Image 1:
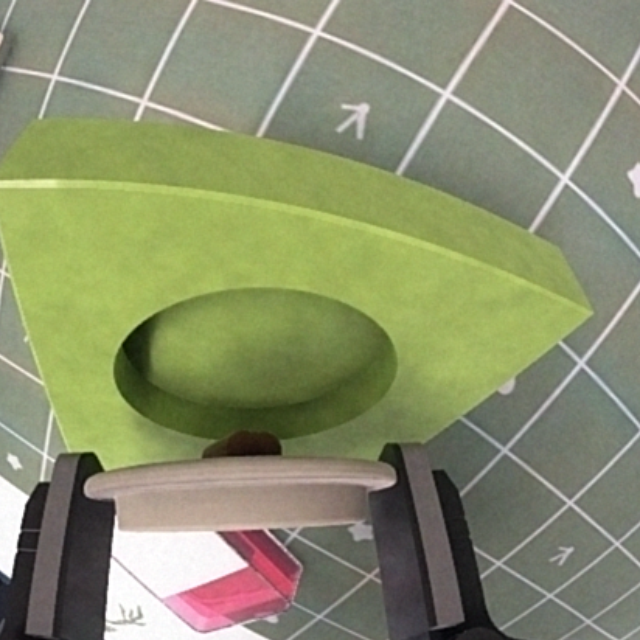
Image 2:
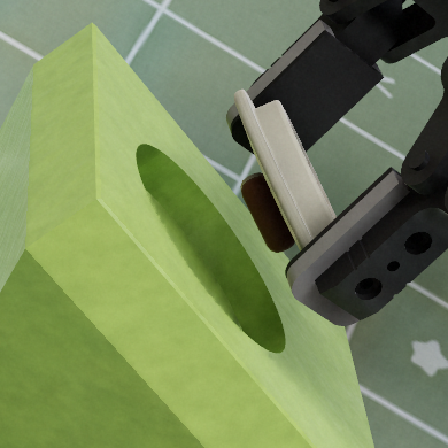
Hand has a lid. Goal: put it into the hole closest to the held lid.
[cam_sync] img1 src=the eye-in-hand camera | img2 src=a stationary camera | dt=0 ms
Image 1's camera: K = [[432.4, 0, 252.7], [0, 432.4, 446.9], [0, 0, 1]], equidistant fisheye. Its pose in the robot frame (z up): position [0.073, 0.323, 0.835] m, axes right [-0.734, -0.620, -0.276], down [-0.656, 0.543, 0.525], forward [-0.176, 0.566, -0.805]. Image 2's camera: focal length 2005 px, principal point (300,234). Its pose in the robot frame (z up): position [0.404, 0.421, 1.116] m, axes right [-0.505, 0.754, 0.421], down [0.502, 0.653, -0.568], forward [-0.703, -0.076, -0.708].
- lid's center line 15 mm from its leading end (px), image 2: (309,193)
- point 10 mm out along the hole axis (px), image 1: (257,426)
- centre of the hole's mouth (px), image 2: (212,247)
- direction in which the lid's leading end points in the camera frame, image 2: [-0.90, 0.43, 0.04]
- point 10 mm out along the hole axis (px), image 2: (244,225)
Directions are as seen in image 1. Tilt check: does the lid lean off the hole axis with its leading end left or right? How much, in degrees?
left, 1.0°
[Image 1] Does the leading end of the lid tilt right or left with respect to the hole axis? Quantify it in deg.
left, 1.0°
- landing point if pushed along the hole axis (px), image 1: (237,379)
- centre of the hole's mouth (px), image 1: (256,385)
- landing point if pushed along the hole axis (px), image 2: (208,250)
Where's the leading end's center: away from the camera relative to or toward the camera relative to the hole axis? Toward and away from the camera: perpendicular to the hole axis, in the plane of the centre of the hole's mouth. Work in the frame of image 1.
toward
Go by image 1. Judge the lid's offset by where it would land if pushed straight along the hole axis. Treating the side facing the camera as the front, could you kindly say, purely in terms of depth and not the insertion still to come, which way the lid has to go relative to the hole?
Toward the back
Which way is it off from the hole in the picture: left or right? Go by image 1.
Left
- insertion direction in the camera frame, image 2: [-0.81, 0.55, 0.18]
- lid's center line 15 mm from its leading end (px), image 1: (241,513)
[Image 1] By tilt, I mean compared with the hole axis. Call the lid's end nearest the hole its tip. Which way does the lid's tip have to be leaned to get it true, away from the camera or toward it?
Away
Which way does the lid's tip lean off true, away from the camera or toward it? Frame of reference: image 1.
Toward
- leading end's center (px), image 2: (254,219)
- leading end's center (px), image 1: (238,438)
